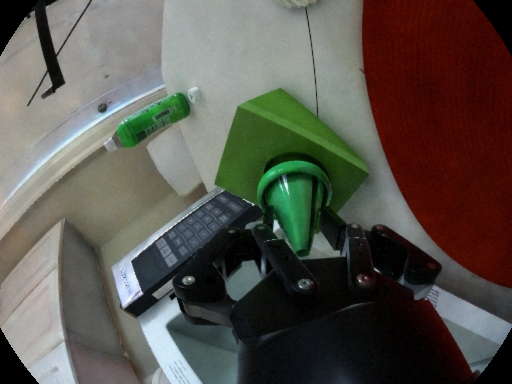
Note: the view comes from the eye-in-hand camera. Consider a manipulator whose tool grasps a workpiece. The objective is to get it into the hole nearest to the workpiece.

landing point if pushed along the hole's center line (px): [295, 185]
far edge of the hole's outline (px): [288, 210]
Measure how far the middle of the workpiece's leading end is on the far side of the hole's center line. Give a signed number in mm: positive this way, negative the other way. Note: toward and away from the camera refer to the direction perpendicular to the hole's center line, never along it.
1.5
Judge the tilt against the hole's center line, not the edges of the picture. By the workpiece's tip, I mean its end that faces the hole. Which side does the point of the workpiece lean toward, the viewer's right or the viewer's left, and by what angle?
The viewer's left, 14°
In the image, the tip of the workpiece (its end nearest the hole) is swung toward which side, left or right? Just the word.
left
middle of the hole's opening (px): [295, 184]
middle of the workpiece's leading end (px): [294, 191]
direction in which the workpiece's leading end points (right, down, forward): [0.04, -0.64, 0.76]
